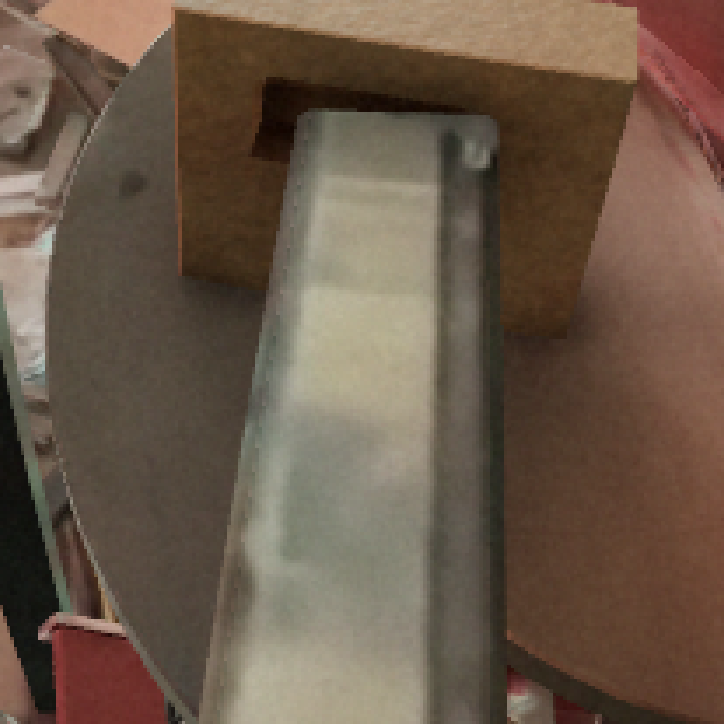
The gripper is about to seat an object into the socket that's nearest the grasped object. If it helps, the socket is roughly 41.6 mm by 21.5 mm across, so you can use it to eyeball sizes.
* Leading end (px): [395, 147]
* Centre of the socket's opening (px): [360, 135]
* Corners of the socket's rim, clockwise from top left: [251, 73], [478, 110], [464, 192], [249, 157]
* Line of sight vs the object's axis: 39.9°
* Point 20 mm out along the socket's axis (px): [342, 212]
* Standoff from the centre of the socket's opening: 5.4 mm
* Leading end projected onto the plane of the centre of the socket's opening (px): [399, 127]
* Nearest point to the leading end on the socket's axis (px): [355, 155]
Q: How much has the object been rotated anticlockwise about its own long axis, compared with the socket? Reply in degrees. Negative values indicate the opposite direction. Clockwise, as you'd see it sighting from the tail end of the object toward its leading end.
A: +2.4
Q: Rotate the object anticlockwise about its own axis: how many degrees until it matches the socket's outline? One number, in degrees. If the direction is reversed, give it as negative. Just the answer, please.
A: -2.4
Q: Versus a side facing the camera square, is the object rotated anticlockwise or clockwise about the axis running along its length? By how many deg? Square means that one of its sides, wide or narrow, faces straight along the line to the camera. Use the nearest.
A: 4.0° clockwise
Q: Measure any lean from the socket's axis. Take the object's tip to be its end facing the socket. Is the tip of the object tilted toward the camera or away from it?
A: away
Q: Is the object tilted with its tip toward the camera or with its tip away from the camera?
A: It's tilted 5.4° with its tip away from the camera.
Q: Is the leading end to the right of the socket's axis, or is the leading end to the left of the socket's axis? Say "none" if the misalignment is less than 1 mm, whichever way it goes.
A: Right
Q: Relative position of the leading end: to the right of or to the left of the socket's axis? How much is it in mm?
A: 6.6 mm right
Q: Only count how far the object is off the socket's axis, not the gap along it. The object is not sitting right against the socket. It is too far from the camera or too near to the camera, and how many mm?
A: Too near to the camera, by 3.9 mm.
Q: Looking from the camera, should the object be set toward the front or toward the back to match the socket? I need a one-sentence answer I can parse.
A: It should be set toward the back.
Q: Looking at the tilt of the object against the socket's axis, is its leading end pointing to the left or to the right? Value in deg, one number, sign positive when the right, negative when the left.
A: -8.2
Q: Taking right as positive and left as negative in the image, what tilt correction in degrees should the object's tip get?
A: 8.2°
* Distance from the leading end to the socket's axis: 7.7 mm
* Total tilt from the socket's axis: 9.8°
